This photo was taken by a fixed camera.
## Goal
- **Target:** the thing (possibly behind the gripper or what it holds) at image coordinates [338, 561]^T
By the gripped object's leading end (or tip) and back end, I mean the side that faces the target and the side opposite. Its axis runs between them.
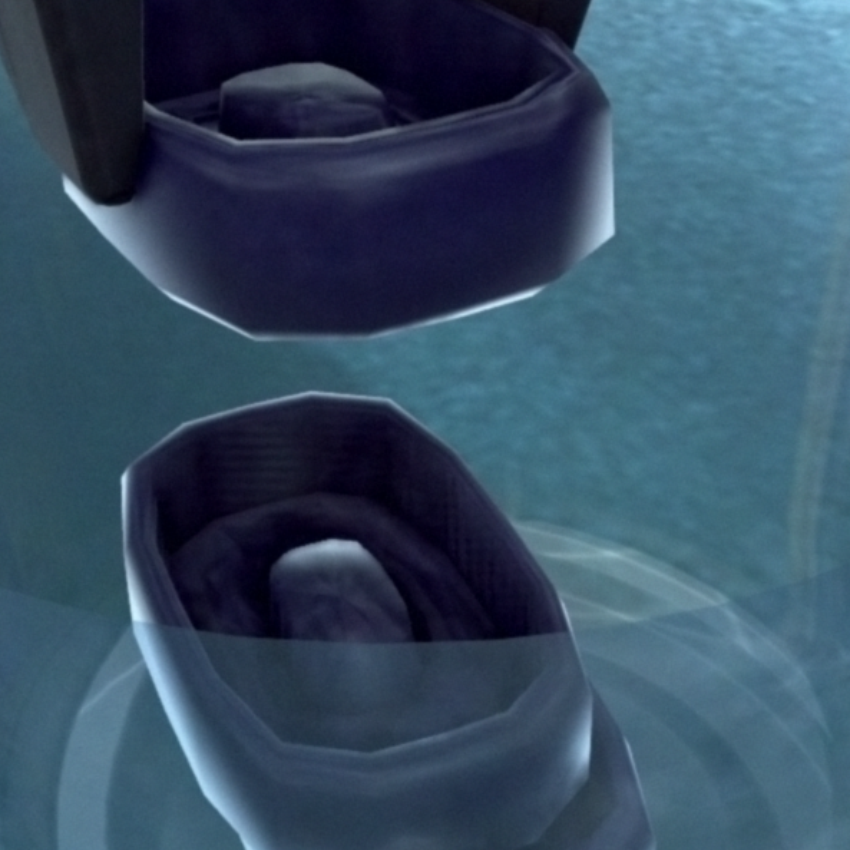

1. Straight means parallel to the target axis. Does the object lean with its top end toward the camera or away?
away
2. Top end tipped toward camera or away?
away
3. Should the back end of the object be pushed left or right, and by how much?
Right, 3°
